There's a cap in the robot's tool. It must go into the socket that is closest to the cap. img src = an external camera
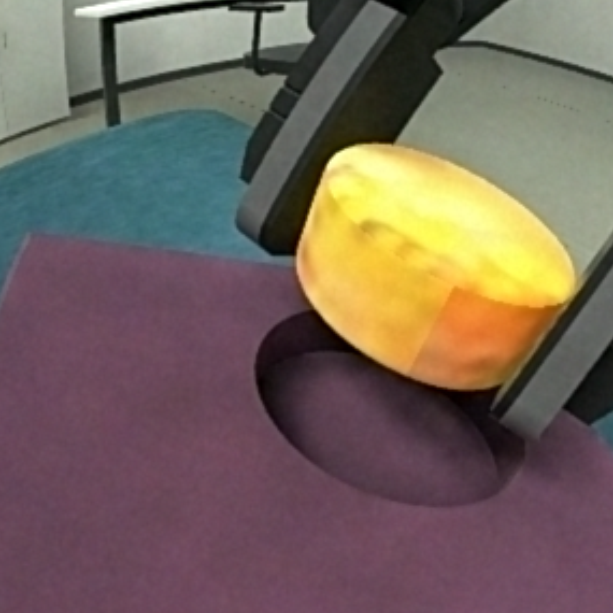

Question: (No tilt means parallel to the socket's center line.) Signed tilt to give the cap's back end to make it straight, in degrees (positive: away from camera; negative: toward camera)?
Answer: +8°

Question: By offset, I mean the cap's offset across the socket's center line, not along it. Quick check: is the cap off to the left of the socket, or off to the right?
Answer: It's off to the left.

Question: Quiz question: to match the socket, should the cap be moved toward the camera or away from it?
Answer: Toward it

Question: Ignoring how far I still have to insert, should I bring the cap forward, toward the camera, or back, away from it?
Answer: I should bring it forward.

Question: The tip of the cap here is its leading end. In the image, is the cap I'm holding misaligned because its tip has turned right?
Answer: No

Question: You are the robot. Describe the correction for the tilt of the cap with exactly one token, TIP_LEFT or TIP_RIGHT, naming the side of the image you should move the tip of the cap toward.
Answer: TIP_RIGHT

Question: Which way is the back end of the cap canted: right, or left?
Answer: It's canted right.
